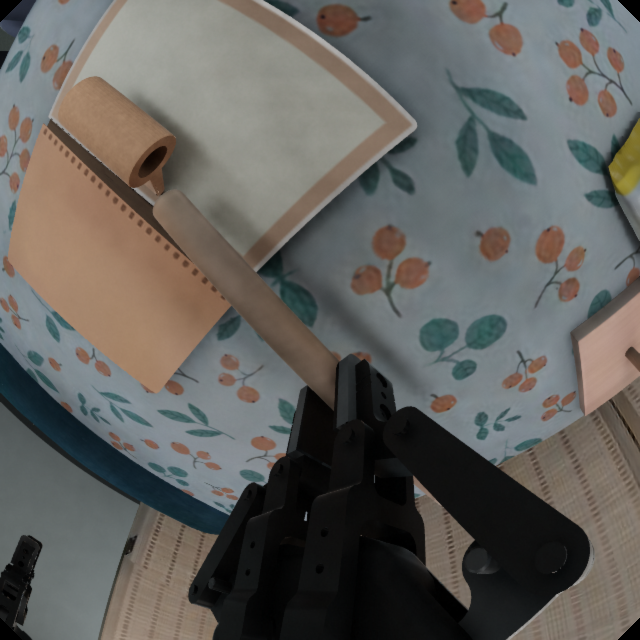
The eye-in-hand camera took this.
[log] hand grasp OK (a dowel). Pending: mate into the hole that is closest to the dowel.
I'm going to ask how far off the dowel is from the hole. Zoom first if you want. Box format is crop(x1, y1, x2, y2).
crop(70, 110, 280, 320)
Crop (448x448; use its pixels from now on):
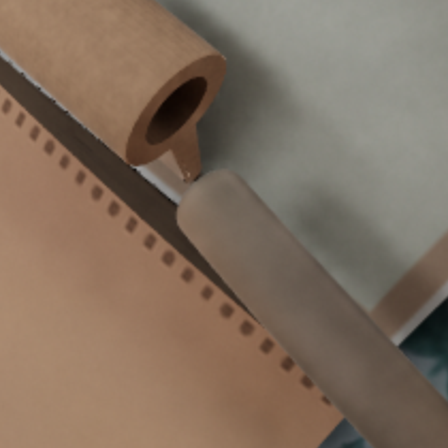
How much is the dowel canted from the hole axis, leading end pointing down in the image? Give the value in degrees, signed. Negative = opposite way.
-6
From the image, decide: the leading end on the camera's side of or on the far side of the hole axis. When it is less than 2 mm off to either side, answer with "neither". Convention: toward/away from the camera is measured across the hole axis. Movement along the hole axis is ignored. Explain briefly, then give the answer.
Leading end at (199, 190), hole at (176, 111)
Gap along the axis ≈ 18.6 mm
Pushed straight in, it lands at (142, 139)
Its miss has a component of 7.4 px towards the camera
Scale that way ≈ 1.66 px/mm
Offset = 7.4 / 1.66 = 4.5 mm
Answer: Camera's side
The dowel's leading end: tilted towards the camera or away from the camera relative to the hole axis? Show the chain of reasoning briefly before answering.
If it were straight, the dowel would be seen about 73° from end-on
It's seen about 59° from end-on
Its tail end leans 73 - 59 = 14° towards the camera, so its leading end points away from the camera
Answer: Away
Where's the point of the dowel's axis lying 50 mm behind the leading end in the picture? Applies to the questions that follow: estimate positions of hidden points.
(348, 357)
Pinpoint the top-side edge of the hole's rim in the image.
(206, 79)
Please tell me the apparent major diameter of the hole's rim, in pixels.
87 px
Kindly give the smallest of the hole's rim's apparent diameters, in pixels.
30 px
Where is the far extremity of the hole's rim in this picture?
(186, 121)
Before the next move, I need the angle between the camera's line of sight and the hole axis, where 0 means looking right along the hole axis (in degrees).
67°
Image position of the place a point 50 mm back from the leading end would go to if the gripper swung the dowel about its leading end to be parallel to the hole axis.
(372, 338)
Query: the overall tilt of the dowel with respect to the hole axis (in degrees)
16°
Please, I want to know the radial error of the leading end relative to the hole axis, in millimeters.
10.5 mm
